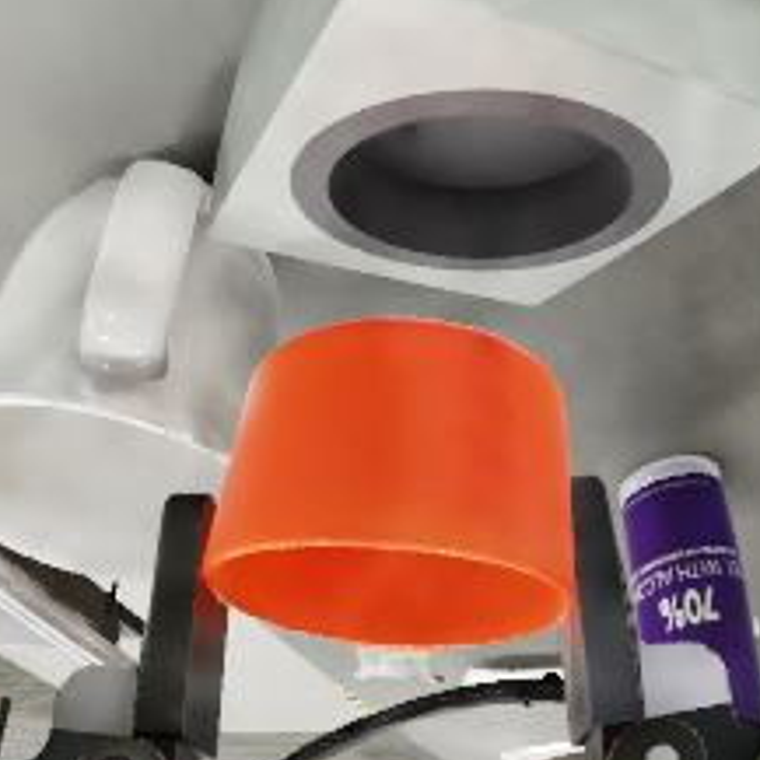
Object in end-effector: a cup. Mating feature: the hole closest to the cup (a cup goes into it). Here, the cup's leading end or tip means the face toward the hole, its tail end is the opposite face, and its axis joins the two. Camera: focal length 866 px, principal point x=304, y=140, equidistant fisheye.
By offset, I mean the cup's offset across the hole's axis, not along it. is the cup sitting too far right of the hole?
no
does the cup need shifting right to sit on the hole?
yes
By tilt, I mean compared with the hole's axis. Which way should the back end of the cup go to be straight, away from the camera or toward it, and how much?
Away from the camera, 16 degrees.
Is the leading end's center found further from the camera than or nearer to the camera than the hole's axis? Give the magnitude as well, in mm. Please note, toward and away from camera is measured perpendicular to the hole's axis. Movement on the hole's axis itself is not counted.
2.9 mm nearer
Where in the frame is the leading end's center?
x=406, y=398
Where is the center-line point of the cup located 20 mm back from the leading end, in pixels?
x=396, y=511
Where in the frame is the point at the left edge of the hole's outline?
x=328, y=194
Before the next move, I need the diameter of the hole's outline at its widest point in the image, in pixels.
305
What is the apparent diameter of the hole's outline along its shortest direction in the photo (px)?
145
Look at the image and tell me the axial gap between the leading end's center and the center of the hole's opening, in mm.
38.4
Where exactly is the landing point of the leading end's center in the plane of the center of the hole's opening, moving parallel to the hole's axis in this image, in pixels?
x=417, y=189
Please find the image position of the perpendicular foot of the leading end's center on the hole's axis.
x=476, y=404
